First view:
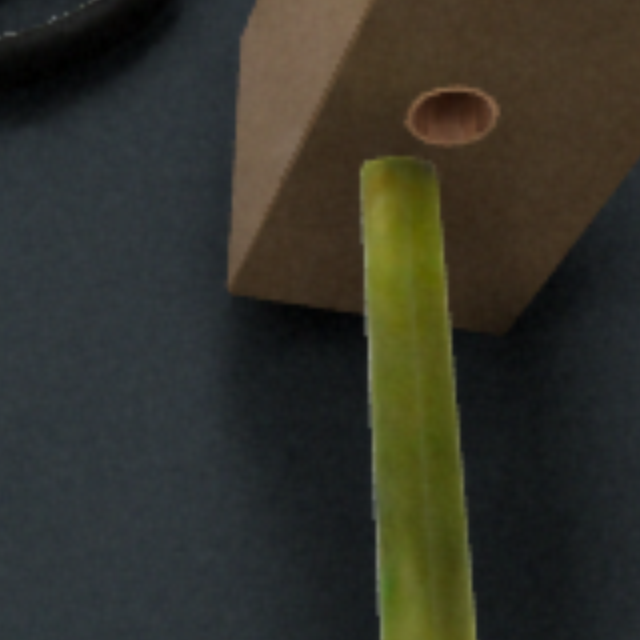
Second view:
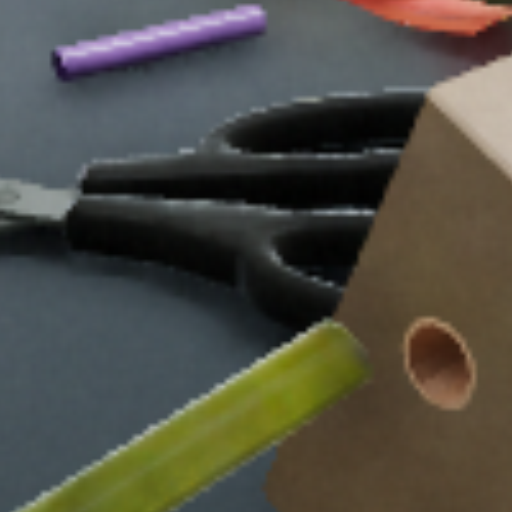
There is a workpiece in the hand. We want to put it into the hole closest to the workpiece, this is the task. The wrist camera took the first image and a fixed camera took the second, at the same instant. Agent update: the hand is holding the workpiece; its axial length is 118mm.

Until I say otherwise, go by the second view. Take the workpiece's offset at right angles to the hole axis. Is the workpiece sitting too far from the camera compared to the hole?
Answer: Yes
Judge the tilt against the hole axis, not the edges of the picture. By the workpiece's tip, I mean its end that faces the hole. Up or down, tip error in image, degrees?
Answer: Up 5.0°
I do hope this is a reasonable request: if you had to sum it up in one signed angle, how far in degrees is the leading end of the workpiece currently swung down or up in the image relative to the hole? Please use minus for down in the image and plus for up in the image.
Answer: +5.0°
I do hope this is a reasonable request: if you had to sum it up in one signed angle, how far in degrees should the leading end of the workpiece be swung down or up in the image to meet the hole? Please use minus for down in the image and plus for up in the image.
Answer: -5.0°
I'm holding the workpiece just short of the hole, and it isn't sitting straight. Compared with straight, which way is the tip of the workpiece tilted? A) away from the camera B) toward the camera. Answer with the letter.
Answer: B
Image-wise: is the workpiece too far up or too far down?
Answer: Too far up
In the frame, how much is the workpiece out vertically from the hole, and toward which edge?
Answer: 6 mm, toward the top edge
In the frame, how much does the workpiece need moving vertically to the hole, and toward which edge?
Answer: 6 mm, toward the bottom edge
